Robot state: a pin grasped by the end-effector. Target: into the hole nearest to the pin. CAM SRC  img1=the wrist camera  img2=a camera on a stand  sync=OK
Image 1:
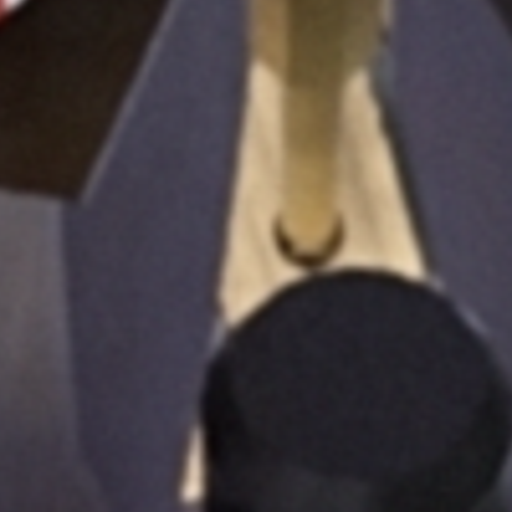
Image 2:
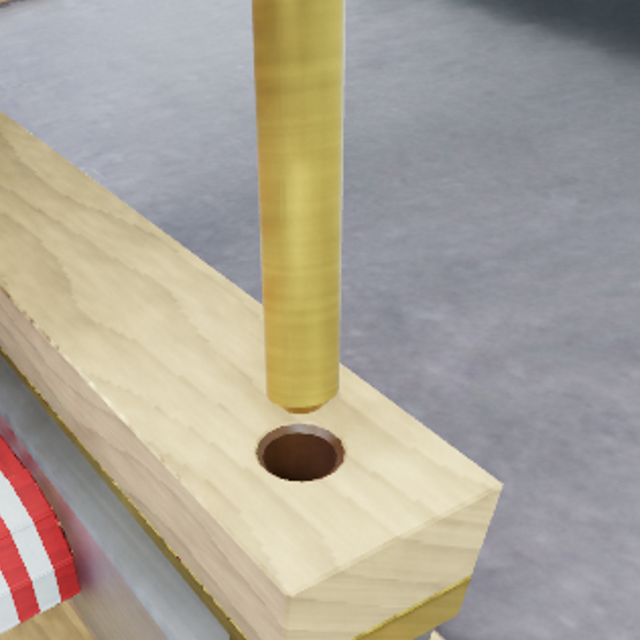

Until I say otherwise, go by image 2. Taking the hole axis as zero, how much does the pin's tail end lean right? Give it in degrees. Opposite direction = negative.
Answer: -5

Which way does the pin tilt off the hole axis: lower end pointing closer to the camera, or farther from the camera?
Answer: closer

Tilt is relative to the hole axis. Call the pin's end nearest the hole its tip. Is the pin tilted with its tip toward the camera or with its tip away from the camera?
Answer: It's tilted 13° with its tip toward the camera.
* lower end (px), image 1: [307, 223]
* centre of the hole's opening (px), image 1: [309, 230]
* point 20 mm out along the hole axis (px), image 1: [310, 201]
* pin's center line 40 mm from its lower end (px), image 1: [313, 43]
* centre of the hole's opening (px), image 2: [300, 450]
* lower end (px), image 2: [302, 405]
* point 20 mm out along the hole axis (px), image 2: [319, 251]
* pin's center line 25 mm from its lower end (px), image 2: [298, 84]
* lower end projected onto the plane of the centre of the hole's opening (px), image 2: [298, 450]
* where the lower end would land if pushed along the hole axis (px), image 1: [307, 230]
